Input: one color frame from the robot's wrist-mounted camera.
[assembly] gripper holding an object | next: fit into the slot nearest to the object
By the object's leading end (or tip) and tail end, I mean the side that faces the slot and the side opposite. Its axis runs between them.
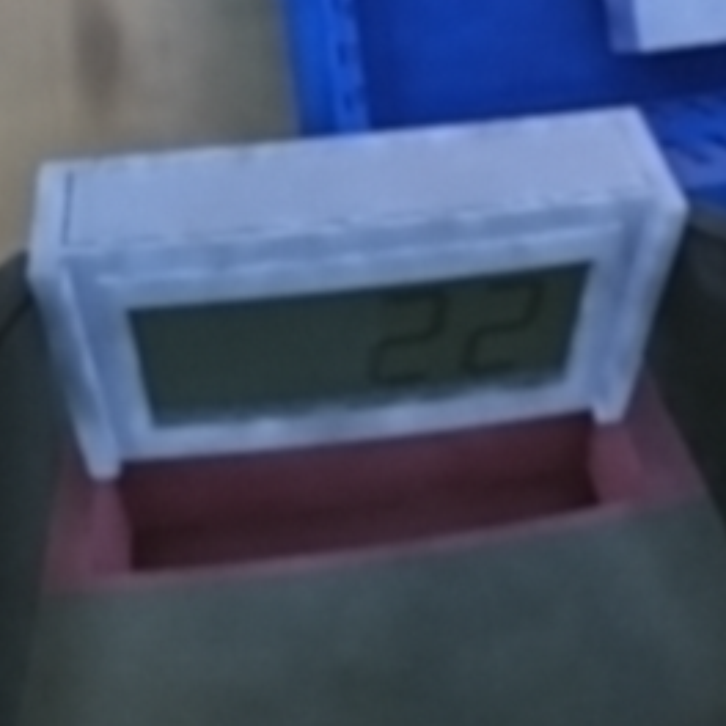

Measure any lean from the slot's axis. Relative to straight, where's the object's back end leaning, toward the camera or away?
It's leaning toward the camera.

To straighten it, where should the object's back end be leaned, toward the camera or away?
It should be leaned away from the camera.

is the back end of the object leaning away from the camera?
no

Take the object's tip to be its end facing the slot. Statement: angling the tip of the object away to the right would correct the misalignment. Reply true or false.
true

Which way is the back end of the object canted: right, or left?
It's canted right.

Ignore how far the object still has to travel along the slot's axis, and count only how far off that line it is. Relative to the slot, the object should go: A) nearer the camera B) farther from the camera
A
